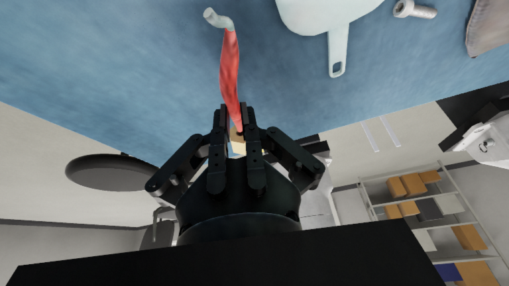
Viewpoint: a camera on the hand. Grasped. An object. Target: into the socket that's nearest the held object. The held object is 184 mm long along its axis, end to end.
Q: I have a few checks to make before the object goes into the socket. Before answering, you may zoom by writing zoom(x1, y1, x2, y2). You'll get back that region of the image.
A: zoom(200, 90, 300, 190)
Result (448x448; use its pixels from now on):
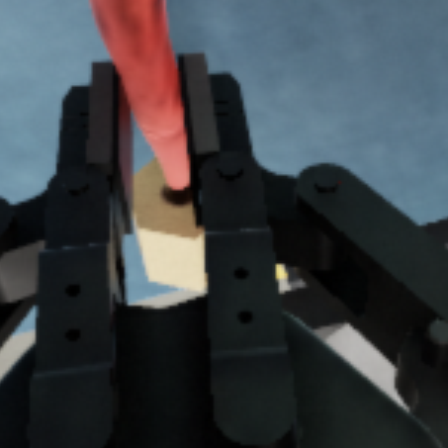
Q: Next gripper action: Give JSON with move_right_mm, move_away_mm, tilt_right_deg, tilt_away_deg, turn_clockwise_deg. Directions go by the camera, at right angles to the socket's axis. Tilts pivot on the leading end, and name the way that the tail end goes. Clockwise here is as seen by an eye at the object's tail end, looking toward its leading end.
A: {"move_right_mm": 0.0, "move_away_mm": 1.8, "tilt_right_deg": 1, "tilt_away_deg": 16, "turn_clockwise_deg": 0}
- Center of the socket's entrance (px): [180, 192]
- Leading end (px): [178, 177]
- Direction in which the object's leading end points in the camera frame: [-0.02, 0.25, 0.97]
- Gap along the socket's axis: 12 mm
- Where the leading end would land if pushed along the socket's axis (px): [180, 197]
